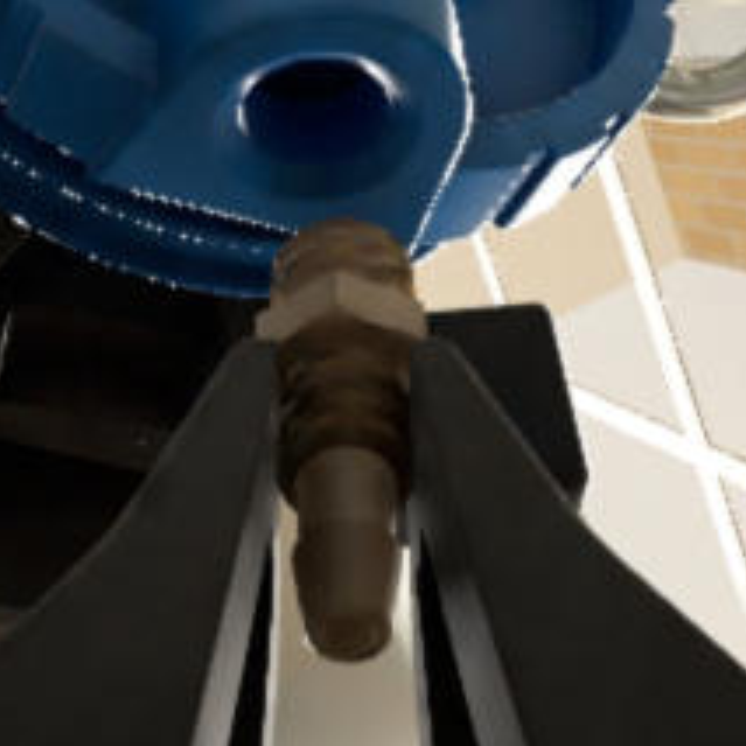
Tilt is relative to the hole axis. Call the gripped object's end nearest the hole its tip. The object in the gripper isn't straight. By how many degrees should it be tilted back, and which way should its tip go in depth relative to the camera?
18°, tip toward the camera

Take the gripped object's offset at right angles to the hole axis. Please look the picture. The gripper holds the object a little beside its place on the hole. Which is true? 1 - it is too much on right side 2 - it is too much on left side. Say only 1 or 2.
1

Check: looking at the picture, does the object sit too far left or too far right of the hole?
Too far right

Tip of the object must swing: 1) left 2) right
1

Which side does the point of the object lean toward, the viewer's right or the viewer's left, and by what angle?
The viewer's right, 3°

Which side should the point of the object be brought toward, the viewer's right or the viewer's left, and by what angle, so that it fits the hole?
The viewer's left, 3°

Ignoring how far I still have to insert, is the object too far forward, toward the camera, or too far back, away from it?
It's too far back.

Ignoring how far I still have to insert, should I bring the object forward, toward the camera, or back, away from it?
I should bring it forward.

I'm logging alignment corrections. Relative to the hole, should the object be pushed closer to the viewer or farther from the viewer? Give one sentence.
It should be pushed closer to the viewer.
